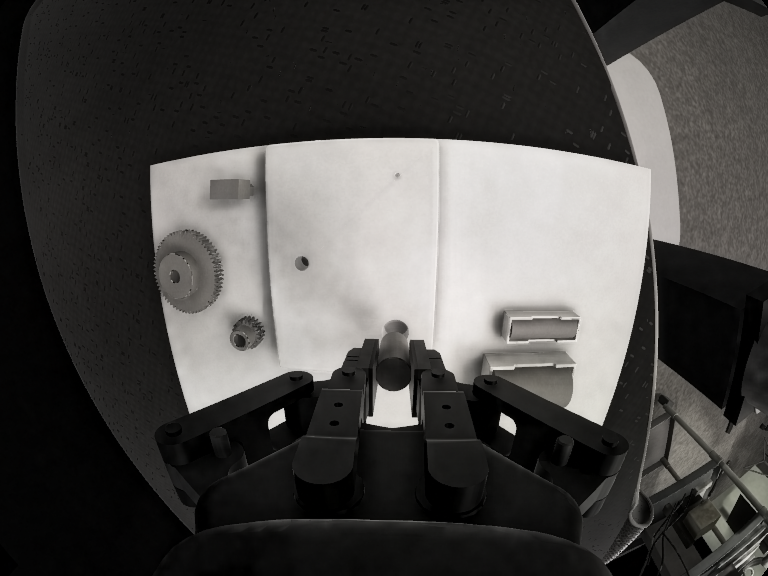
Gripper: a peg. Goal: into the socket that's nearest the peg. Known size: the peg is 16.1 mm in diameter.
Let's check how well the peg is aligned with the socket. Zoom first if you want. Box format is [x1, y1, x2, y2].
[330, 310, 460, 440]
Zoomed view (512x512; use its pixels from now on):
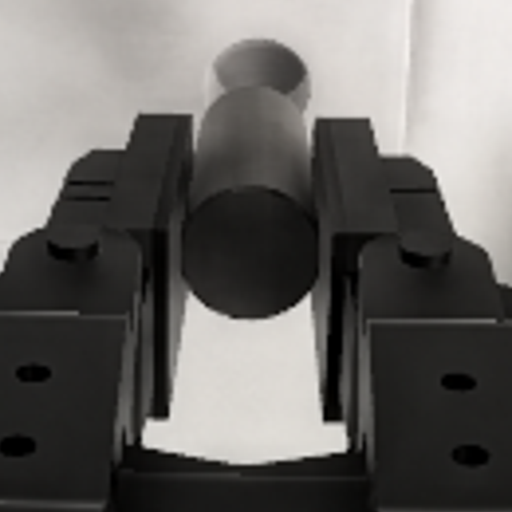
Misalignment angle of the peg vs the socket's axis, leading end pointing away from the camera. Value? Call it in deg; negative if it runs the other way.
10
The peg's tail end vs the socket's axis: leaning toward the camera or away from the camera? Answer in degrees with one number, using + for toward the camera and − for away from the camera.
10
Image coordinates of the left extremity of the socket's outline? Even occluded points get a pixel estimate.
(204,83)
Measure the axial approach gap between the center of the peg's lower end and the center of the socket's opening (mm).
19.3
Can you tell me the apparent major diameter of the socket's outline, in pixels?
105
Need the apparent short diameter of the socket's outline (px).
96
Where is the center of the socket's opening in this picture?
(257,88)
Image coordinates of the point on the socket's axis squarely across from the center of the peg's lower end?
(252,139)
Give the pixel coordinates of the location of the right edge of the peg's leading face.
(307,142)
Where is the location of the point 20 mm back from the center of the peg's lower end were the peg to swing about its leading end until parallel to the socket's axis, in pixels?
(247,201)
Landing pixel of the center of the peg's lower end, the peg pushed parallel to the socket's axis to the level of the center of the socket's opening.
(257,87)
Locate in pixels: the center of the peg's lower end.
(253,138)
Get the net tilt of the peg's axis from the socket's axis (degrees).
10
